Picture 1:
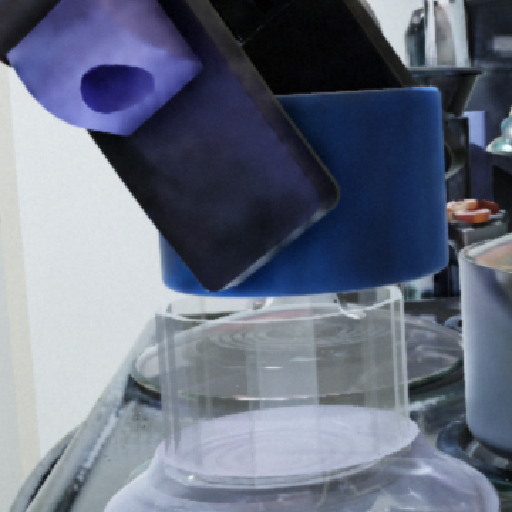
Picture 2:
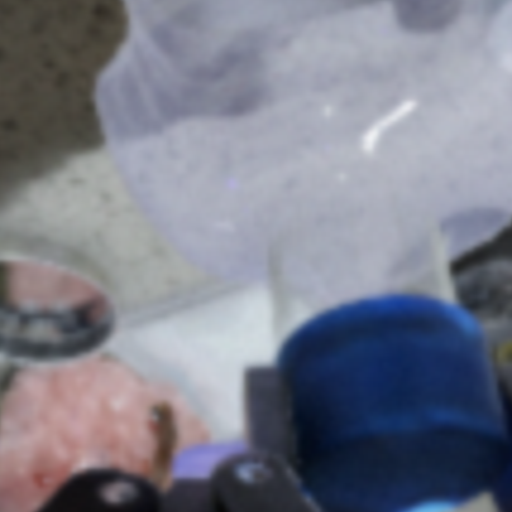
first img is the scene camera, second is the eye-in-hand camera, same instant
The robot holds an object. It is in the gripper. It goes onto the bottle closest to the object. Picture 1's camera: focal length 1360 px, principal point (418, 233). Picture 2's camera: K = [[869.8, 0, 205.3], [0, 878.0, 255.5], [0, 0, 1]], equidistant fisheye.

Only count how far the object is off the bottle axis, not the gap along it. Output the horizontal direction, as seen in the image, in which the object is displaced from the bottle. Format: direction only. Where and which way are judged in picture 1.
right

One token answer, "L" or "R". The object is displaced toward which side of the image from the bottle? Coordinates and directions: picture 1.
R

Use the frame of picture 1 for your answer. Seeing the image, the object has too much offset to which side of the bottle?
The right
